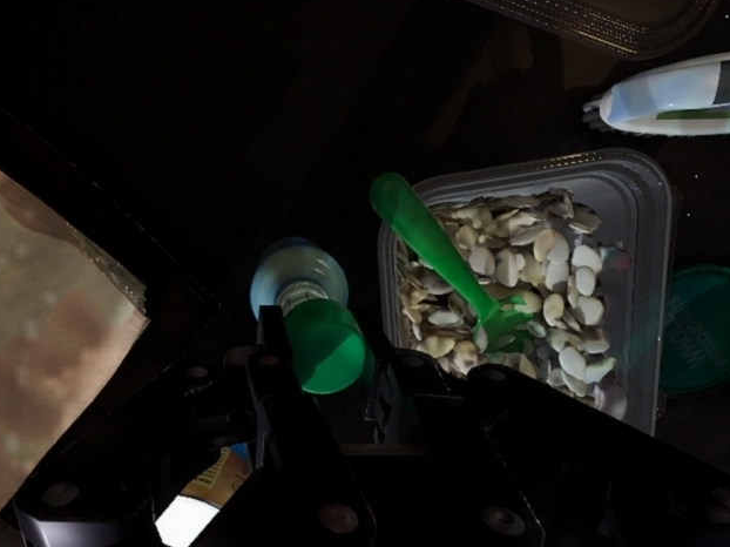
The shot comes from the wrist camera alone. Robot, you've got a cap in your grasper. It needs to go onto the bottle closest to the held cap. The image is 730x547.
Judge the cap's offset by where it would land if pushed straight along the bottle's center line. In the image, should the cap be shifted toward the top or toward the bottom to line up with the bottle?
Toward the bottom
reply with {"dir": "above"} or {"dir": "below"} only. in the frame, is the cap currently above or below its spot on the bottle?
{"dir": "above"}
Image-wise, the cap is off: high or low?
High
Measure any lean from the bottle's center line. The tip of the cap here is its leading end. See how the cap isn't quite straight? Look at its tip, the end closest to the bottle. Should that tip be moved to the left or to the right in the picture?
Right
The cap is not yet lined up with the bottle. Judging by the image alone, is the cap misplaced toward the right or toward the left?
Toward the right
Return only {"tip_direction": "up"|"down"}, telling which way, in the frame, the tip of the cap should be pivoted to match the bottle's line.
{"tip_direction": "down"}
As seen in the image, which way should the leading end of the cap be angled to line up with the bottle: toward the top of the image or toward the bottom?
bottom
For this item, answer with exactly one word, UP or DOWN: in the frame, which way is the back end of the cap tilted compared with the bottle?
DOWN
